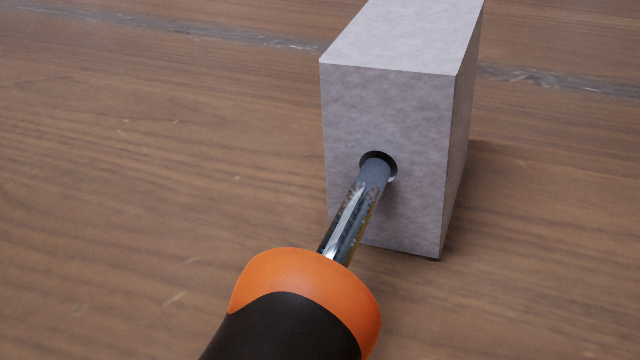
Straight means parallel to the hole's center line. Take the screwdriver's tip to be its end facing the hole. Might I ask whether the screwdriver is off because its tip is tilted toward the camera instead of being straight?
Yes
